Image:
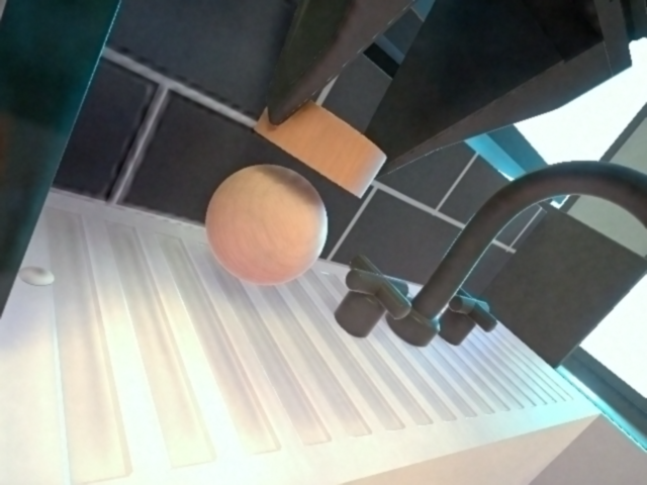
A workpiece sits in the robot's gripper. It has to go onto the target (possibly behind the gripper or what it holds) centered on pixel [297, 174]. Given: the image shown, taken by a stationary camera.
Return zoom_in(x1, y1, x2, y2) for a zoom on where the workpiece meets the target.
zoom_in(210, 70, 380, 240)
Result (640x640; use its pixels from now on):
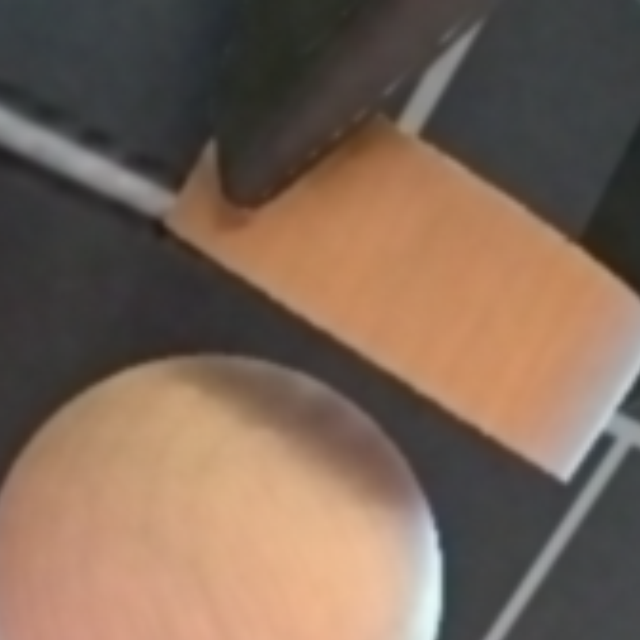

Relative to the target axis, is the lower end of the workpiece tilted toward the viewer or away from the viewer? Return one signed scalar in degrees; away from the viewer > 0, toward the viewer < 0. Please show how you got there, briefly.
If it were straight, the workpiece would be seen about 82° from end-on
It's seen about 89° from end-on
Its rear end leans 89 - 82 = 7° away from the viewer, so its lower end points toward the viewer
Answer: -7
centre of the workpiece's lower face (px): (368, 355)
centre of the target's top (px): (328, 393)
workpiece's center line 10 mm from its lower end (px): (430, 256)
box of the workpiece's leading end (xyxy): [162, 224, 566, 482]
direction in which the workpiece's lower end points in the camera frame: [-0.54, 0.83, 0.15]
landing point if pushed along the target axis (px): (342, 398)
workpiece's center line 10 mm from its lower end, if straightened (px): (428, 255)
